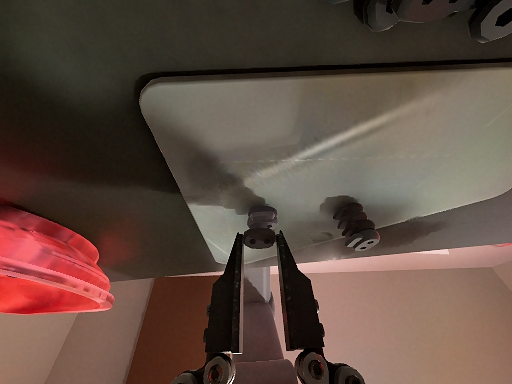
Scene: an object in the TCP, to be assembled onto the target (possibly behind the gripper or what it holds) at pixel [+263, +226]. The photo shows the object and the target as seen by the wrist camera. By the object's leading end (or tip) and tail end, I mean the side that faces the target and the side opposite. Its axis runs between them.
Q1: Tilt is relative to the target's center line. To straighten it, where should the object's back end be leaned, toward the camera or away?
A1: It should be leaned away from the camera.
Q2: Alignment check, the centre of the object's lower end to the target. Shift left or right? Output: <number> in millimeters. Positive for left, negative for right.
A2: -3.0
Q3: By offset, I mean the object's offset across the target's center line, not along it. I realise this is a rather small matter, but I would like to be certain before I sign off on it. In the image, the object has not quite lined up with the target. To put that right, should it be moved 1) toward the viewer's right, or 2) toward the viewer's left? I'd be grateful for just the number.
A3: 1
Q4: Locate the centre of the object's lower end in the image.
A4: (259, 234)
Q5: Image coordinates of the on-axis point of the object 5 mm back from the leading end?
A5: (259, 239)
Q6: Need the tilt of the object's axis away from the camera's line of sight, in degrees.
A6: 35 deg
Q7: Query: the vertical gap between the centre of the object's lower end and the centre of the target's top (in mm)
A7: 6.3 mm
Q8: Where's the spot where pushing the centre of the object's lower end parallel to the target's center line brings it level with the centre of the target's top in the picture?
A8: (258, 226)
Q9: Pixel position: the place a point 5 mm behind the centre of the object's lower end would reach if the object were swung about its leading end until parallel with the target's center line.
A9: (259, 241)
